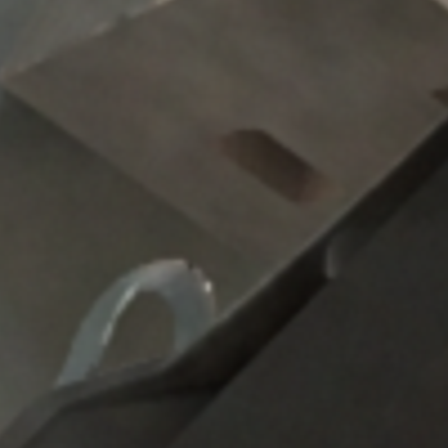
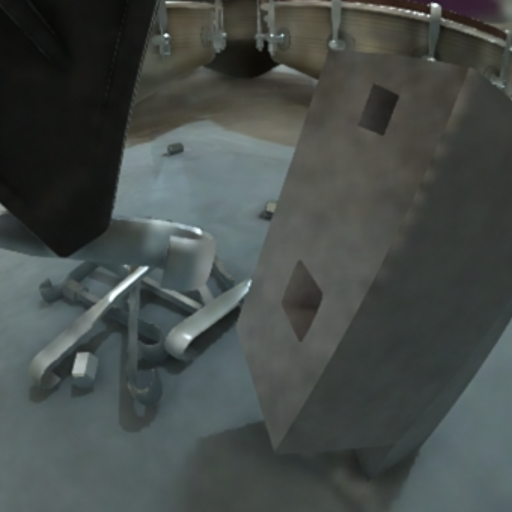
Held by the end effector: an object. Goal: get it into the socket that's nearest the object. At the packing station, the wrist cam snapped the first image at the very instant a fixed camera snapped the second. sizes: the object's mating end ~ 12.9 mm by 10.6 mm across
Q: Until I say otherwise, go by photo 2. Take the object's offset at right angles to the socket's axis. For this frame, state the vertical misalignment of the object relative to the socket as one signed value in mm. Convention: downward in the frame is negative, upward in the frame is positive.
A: +5.6 mm
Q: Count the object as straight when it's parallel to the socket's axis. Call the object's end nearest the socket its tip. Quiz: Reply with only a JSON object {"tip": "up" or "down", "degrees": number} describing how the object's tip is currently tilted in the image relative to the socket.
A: {"tip": "down", "degrees": 3}
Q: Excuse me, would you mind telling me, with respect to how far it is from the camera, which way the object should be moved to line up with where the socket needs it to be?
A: Nearer the camera
